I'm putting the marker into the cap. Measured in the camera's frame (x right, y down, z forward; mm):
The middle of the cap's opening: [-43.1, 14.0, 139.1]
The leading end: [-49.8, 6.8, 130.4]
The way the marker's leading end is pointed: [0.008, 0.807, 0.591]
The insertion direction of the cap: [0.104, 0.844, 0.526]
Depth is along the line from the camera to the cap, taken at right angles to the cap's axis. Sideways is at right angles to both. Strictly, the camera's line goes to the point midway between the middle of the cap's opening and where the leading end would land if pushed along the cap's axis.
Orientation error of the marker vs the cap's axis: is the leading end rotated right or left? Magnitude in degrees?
Left, 3°
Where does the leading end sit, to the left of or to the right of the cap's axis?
Left
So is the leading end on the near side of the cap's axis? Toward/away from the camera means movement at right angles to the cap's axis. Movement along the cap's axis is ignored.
Yes
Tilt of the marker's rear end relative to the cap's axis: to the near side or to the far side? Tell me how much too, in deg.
Near side, 6°
